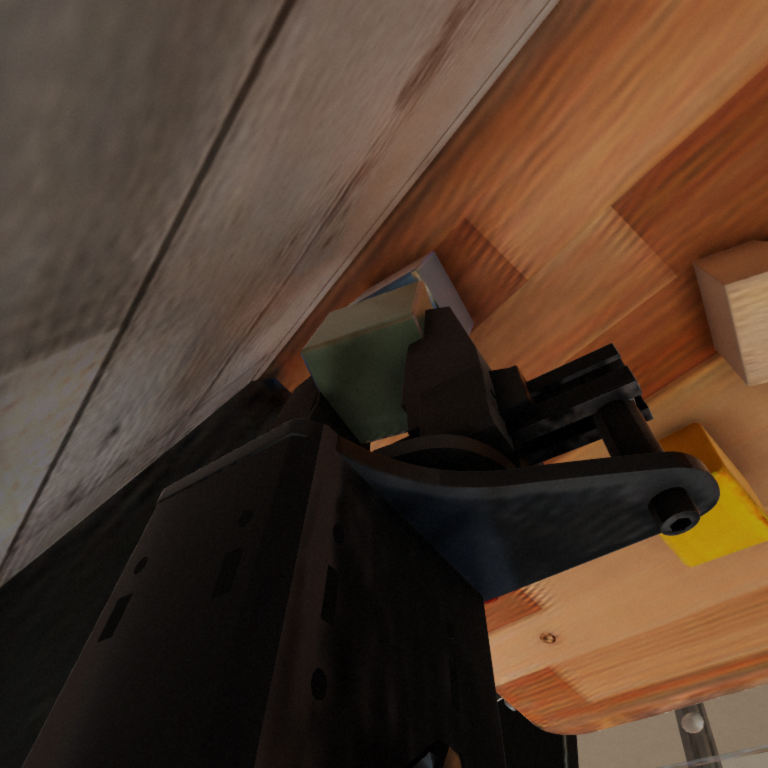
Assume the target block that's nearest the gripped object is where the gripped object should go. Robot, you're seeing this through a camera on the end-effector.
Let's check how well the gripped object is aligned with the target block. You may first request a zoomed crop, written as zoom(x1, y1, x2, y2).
zoom(290, 220, 540, 470)
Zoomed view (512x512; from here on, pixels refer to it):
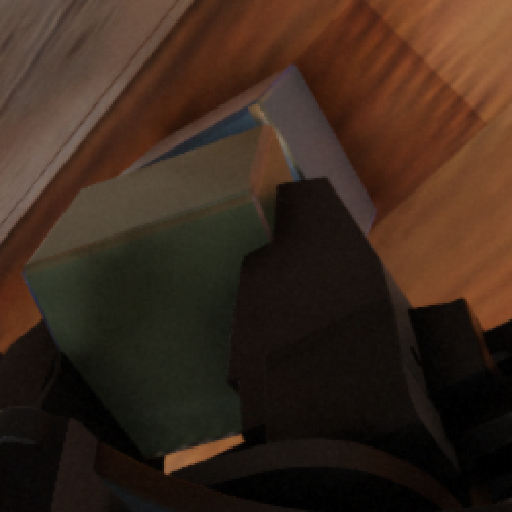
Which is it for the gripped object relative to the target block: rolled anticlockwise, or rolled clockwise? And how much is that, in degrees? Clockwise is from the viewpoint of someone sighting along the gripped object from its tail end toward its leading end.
Clockwise, 11°
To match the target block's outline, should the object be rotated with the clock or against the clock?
against
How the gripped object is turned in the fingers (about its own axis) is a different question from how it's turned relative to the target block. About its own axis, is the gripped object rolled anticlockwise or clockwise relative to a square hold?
Clockwise
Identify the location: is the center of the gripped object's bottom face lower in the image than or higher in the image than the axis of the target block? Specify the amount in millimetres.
Higher, 0.2 mm
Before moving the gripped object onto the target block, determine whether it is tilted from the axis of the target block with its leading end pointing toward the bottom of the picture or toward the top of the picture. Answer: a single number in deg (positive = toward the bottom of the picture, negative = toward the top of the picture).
0
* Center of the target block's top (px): [223, 232]
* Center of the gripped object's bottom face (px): [210, 249]
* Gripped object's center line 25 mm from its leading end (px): [186, 325]
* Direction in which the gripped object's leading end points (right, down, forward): [0.13, -0.45, 0.88]
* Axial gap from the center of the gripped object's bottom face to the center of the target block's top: 7.6 mm
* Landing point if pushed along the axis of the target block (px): [223, 231]
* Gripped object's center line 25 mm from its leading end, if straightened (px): [156, 321]
